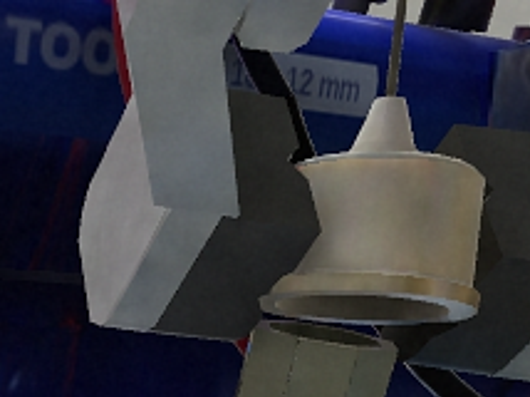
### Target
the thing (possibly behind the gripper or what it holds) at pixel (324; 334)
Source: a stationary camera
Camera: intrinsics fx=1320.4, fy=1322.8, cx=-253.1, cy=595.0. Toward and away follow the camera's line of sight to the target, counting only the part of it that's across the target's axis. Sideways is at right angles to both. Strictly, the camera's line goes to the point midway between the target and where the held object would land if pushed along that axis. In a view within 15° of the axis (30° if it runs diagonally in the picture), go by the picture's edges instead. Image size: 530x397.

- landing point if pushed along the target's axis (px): (351, 340)
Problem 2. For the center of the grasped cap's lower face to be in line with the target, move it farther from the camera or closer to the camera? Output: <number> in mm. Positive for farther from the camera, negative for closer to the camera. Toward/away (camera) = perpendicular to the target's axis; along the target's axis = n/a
0.9
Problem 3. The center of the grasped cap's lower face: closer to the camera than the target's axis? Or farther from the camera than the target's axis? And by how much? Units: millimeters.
0.9 mm closer
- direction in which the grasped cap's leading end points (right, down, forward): [-0.10, 0.99, 0.09]
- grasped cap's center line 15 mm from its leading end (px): (383, 146)
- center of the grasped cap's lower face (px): (360, 308)
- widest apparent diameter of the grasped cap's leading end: 227 px
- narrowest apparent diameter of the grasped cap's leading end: 34 px
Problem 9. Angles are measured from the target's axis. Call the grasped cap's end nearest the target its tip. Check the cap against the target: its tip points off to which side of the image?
Right
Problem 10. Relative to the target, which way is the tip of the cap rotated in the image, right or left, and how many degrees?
Right, 7 degrees
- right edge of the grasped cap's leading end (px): (476, 313)
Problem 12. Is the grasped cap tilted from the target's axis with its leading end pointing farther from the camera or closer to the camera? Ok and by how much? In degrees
15 degrees closer
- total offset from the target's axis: 2.6 mm
